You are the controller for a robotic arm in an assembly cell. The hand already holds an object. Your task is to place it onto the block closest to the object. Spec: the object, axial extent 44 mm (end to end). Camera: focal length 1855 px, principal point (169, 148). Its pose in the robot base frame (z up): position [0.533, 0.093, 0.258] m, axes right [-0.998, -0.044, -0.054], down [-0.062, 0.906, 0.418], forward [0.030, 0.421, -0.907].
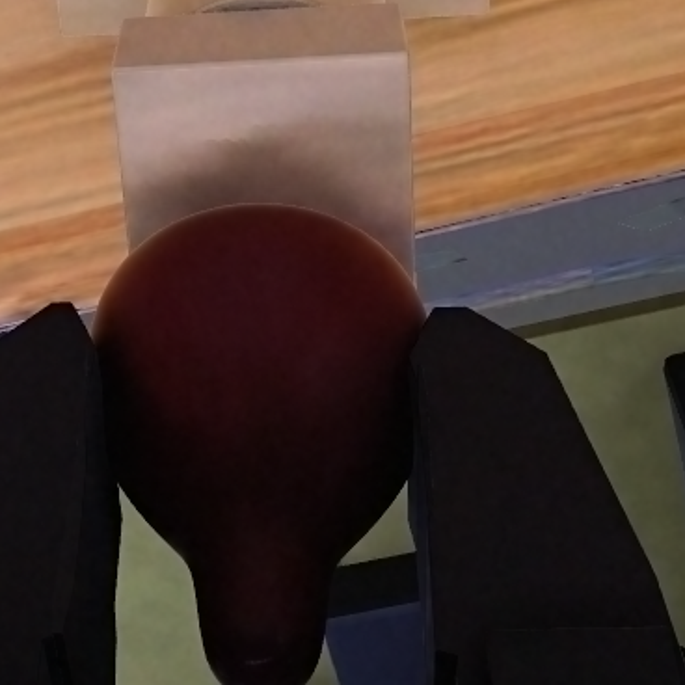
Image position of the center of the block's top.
(267, 197)
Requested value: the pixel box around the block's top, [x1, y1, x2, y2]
[106, 51, 419, 333]
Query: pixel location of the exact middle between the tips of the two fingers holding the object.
(260, 394)
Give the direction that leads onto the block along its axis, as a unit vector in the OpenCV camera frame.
[0.05, -0.42, 0.91]
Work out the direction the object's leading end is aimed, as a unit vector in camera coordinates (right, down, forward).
[0.03, -0.74, 0.67]
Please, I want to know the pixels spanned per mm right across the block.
10.0
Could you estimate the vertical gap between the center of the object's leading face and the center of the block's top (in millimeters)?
9.6
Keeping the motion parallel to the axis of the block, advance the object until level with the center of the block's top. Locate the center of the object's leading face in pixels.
(260, 227)
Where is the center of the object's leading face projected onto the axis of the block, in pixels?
(266, 241)
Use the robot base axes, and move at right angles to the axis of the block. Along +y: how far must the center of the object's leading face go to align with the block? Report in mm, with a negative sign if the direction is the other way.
-3.4
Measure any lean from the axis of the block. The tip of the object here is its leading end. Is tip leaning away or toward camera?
toward
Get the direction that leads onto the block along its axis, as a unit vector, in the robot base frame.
[0.00, 0.00, -1.00]
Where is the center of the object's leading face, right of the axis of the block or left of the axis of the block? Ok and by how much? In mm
0.7 mm left
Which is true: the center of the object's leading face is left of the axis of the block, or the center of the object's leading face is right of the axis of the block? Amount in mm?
0.7 mm left
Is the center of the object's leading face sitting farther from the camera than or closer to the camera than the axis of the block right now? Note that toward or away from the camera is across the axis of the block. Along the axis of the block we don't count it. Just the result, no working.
farther
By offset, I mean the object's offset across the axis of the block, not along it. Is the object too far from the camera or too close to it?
Too far from the camera, by 3.4 mm.
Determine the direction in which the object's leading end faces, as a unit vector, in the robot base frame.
[0.04, -0.39, -0.92]
